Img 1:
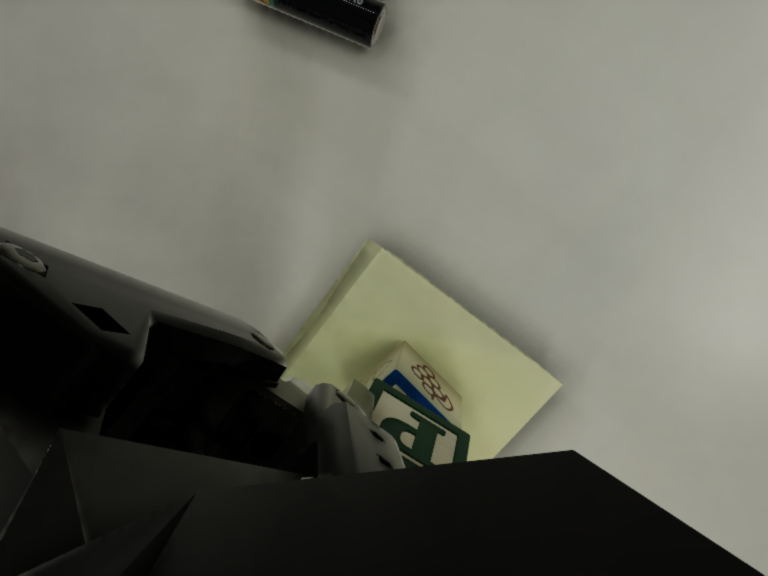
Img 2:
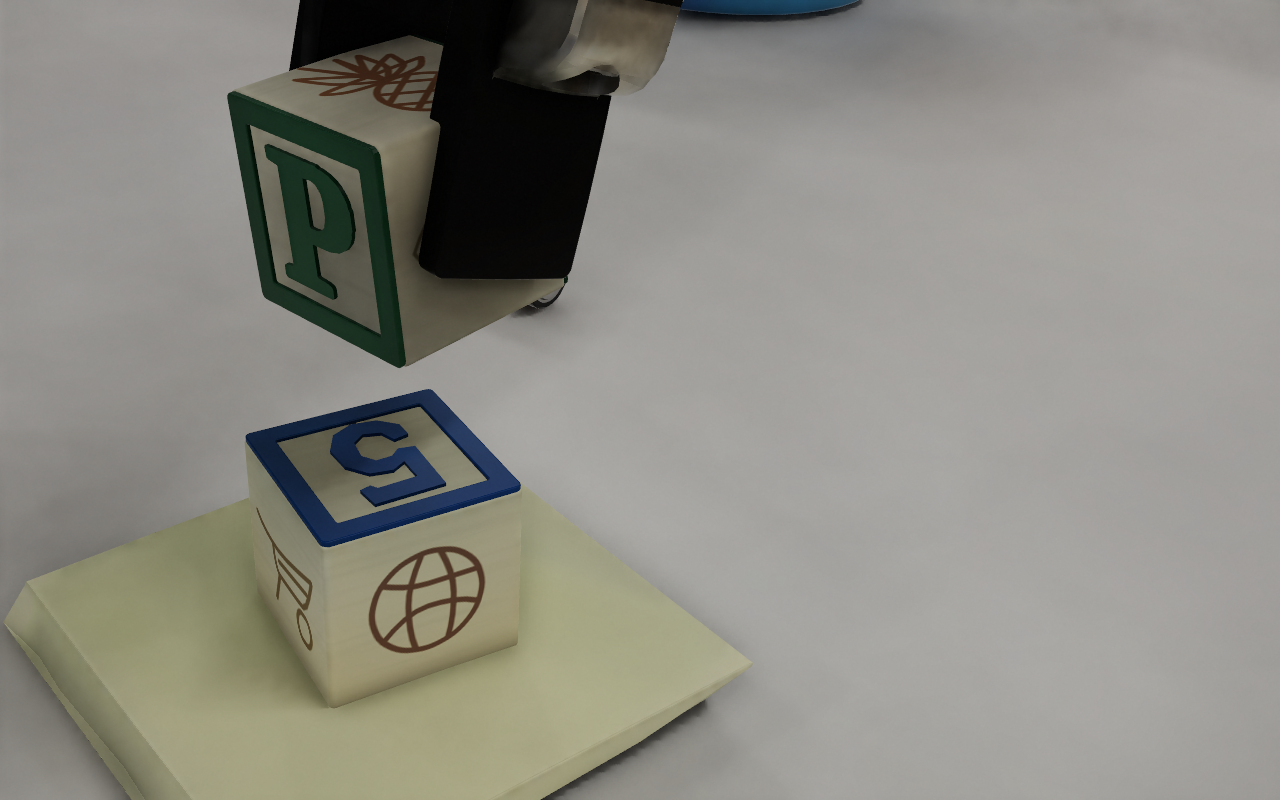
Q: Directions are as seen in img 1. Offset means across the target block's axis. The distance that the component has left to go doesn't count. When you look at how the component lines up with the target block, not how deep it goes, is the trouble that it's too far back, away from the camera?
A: No
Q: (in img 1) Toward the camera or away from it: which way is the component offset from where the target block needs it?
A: Toward
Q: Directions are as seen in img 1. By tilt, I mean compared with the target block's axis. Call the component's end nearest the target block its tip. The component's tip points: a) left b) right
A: b
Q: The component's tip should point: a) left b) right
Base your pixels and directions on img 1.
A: a
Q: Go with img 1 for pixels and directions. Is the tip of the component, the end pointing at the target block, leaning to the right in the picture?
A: Yes
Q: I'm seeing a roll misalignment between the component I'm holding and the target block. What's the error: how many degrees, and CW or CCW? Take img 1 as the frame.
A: 14.7° CCW
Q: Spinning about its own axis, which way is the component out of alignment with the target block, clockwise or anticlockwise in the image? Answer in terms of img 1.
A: It's out anticlockwise.
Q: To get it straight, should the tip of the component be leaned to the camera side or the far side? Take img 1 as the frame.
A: Lean it 3.4° to the far side.
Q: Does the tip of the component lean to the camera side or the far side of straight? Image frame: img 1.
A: It leans to the camera side, by 3.4°.
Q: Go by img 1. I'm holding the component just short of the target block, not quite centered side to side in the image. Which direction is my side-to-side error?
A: Rightward.
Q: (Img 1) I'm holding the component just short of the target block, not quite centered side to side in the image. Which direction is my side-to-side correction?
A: Leftward.
